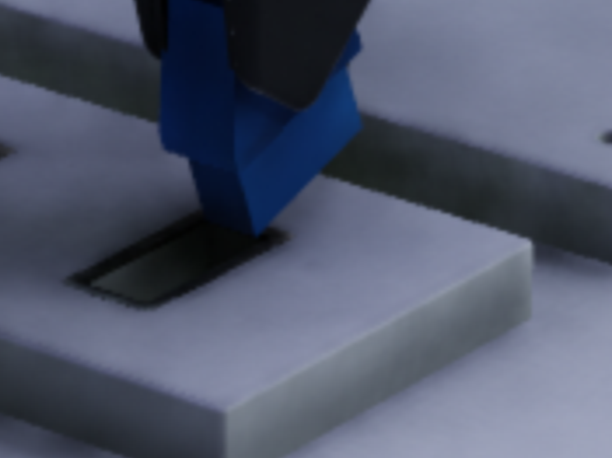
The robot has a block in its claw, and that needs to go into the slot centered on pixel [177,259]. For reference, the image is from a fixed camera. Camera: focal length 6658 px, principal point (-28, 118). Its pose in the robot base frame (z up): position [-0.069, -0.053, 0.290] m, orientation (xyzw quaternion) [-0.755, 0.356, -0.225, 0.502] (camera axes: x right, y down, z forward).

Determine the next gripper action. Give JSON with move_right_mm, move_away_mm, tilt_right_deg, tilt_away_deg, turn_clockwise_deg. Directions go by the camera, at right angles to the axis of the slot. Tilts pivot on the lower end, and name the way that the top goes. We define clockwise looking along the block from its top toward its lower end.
{"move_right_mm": -10.6, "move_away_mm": -9.4, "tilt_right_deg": 12, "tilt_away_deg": 16, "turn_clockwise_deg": -1}
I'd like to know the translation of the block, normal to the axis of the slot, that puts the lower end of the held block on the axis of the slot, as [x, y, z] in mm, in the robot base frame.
[-14.0, 2.5, 0.0]
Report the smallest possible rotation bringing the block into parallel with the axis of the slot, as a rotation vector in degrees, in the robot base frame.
[0, 20, 0]
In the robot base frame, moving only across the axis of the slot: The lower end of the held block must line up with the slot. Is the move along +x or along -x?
-x
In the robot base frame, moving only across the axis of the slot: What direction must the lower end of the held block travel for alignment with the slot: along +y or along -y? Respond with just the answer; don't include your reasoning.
+y
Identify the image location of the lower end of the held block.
(284, 173)
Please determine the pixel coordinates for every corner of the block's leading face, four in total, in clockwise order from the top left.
(311, 110), (363, 126), (256, 237), (204, 220)
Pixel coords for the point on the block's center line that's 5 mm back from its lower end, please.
(273, 135)
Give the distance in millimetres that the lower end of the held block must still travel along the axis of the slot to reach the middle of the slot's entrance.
5.1 mm
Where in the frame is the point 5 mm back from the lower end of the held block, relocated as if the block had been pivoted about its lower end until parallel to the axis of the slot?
(284, 127)
